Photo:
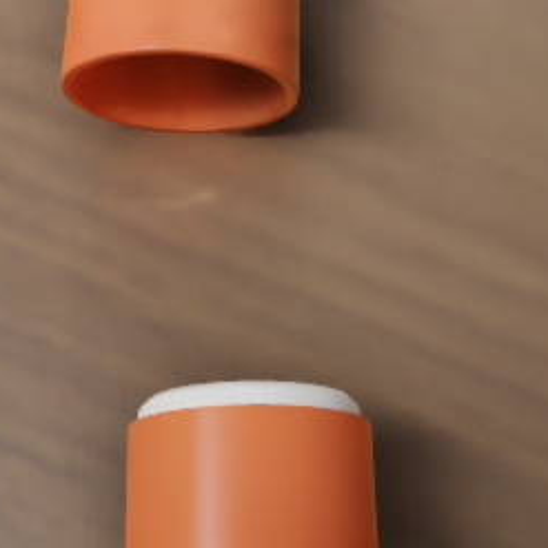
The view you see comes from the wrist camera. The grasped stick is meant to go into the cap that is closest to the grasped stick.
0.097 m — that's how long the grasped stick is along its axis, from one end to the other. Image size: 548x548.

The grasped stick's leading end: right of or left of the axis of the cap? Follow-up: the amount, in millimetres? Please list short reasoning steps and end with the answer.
Leading end at (249, 402), cap at (179, 94)
Gap along the axis ≈ 33.2 mm
Pushed straight in, it lands at (258, 95)
Its miss has a component of 79.4 px right
Scale that way ≈ 8.72 px/mm
Offset = 79.4 / 8.72 = 9.1 mm
Answer: Right, 9.1 mm
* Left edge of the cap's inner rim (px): (70, 89)
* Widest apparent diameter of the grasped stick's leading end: 221 px
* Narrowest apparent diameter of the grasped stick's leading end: 44 px
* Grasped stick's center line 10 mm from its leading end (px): (250, 507)
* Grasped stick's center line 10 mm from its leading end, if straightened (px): (245, 508)
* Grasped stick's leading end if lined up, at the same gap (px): (160, 399)
